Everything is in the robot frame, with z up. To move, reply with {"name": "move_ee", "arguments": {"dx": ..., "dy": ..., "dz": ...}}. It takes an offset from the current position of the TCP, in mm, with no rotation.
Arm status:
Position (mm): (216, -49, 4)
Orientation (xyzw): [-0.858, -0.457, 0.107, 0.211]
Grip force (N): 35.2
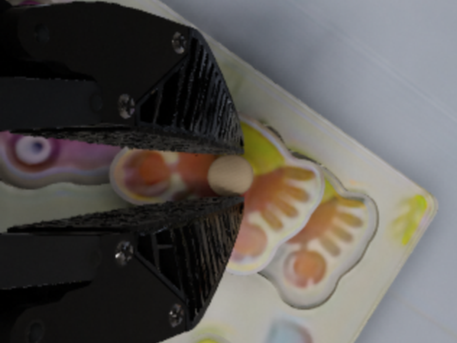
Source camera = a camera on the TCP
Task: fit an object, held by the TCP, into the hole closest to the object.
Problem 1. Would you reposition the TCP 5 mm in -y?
{"name": "move_ee", "arguments": {"dx": 0, "dy": -5, "dz": 0}}
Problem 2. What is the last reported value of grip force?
35.2 N
